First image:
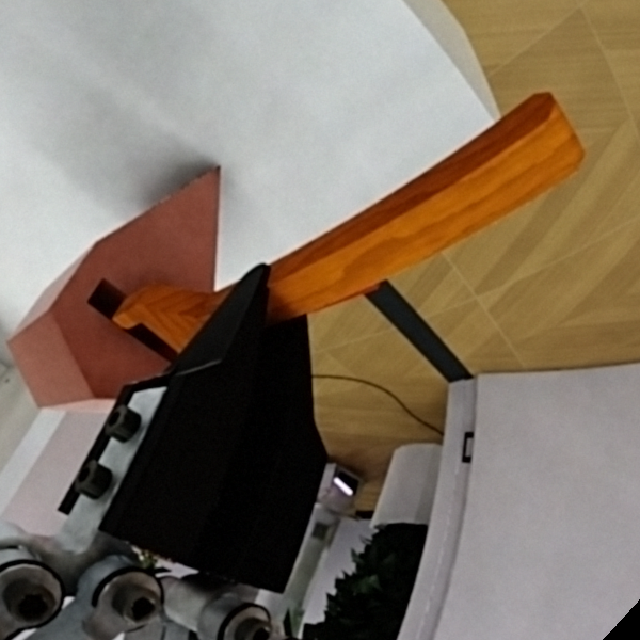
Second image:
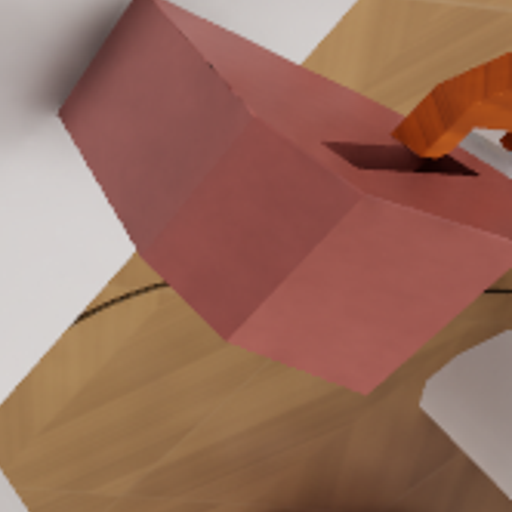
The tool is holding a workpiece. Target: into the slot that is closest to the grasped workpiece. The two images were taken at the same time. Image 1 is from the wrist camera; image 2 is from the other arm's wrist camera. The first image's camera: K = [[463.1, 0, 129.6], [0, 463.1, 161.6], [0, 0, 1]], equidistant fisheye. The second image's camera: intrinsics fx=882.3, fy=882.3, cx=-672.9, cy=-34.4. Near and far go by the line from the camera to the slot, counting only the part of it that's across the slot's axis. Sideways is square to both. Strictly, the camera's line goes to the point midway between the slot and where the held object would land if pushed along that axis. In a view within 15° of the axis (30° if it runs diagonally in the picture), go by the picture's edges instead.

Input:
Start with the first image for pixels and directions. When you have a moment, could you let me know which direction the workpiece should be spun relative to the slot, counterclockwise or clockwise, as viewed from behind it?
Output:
Counterclockwise
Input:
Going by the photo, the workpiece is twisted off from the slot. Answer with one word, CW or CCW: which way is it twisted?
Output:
CW
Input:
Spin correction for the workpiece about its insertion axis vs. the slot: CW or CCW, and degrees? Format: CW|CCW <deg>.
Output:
CCW 3.9
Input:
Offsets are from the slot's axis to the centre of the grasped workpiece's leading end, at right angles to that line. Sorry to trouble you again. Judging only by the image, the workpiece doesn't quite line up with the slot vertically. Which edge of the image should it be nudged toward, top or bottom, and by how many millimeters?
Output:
Top, 8 mm
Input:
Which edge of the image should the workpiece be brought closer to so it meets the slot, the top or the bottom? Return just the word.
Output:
top
